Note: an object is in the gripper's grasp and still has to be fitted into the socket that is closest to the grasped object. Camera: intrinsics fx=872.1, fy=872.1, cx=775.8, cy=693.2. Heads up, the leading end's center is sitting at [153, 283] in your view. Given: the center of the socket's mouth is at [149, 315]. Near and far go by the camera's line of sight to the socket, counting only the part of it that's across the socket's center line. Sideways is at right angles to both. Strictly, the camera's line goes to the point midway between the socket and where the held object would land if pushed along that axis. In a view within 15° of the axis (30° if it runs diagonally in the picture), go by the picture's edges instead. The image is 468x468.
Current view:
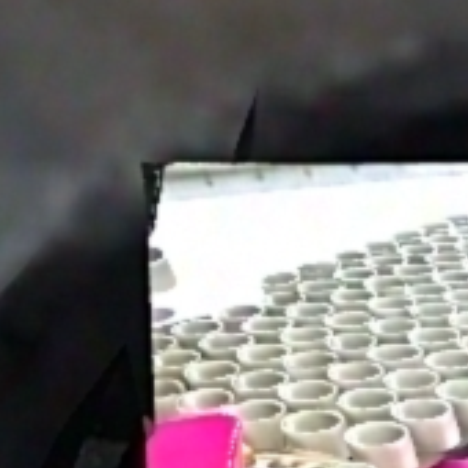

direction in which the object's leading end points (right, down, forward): [-0.06, 0.67, 0.74]
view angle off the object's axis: 69.1°
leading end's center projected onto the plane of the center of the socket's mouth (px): [167, 314]

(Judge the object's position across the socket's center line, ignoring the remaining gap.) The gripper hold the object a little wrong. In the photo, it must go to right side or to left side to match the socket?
Left side

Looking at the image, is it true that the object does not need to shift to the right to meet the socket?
Yes
